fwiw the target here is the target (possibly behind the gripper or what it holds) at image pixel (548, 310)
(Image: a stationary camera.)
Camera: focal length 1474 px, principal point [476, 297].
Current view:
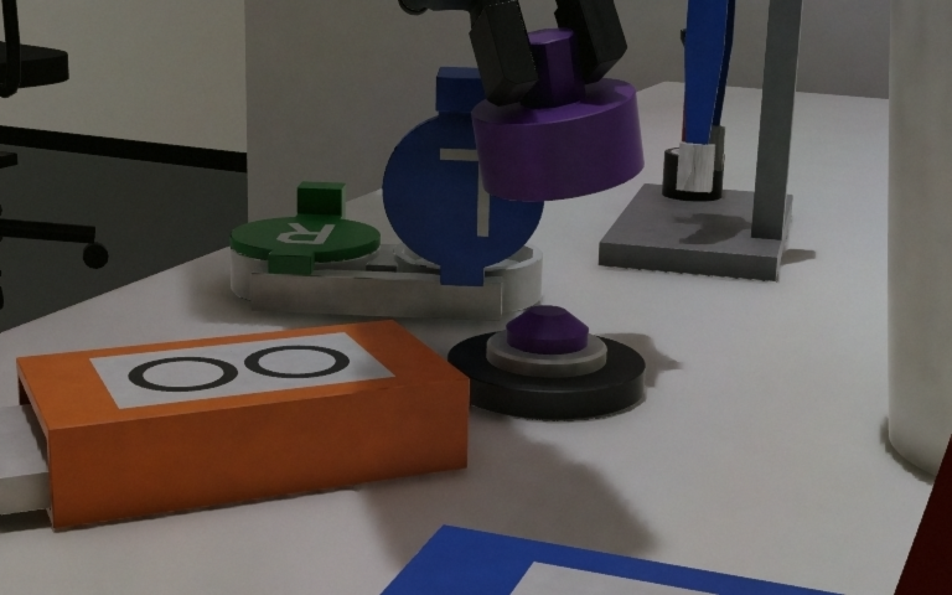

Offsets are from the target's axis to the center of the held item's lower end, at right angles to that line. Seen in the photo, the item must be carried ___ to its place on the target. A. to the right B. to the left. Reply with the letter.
B
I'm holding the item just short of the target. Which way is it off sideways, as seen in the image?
Right.
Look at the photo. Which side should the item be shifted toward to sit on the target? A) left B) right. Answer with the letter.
A
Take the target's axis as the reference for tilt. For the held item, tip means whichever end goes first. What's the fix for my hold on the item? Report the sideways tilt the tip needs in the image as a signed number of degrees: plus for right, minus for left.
-10°
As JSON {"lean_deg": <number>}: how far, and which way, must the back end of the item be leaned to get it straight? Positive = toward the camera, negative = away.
{"lean_deg": -6}
